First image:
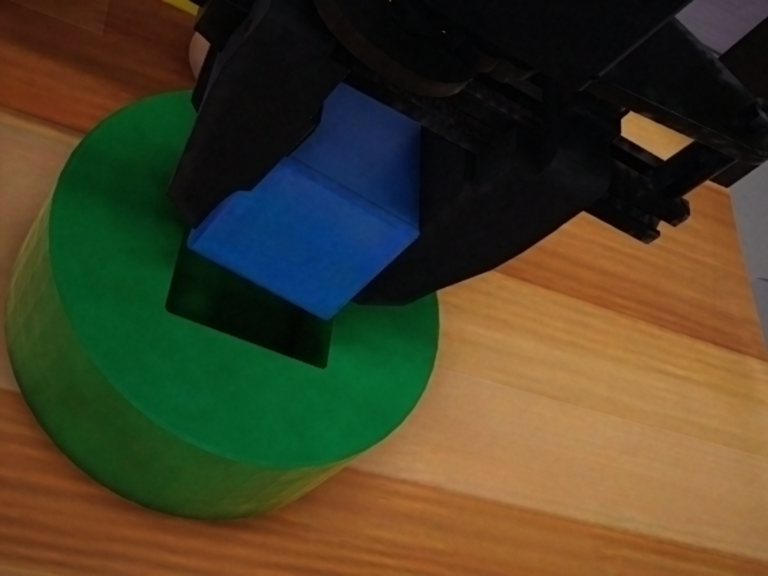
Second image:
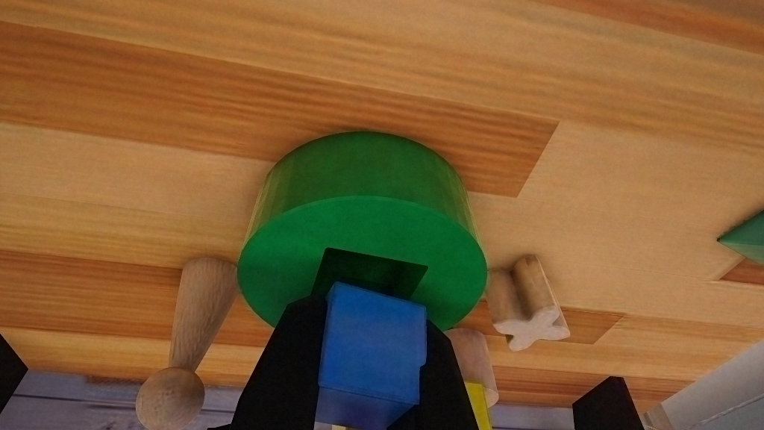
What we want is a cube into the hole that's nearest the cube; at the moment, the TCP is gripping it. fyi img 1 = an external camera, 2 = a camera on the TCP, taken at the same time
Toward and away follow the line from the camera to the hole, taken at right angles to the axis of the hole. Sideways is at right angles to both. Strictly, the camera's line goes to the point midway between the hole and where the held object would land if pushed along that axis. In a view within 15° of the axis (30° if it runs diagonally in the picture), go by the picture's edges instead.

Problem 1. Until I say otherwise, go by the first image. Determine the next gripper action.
Swing the cube's tail end 6° toward the viewer, pivoting on its leading end. Turn it 6° anticlockwise, as seen from its tail end. Move the cube 3 mm to the right and 4 mm toward the viewer. Then slide it straight in.
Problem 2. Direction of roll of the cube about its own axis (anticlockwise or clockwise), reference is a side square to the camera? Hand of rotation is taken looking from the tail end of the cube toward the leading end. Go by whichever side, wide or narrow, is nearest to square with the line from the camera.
Anticlockwise
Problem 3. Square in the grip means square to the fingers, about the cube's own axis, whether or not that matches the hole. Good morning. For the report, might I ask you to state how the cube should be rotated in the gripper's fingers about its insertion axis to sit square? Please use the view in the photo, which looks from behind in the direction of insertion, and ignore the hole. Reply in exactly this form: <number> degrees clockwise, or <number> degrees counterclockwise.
6 degrees counterclockwise
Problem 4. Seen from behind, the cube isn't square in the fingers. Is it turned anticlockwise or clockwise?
clockwise
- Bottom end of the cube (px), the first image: (273, 225)
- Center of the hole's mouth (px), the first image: (262, 264)
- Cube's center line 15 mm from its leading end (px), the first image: (316, 178)
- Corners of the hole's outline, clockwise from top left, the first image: (201, 161), (347, 224), (326, 370), (164, 310)
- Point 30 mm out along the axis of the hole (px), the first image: (339, 178)
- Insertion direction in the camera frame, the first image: [-0.50, 0.45, 0.74]
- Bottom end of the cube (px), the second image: (363, 315)
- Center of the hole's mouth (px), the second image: (363, 290)
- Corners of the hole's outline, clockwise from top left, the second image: (326, 246), (429, 266), (393, 325), (304, 311)
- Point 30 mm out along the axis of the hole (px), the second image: (362, 383)
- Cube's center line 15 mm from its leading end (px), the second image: (358, 362)
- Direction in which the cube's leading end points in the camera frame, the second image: [0.06, -0.74, 0.67]
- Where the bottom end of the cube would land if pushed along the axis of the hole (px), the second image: (363, 299)
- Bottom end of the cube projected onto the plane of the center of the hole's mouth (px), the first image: (259, 241)
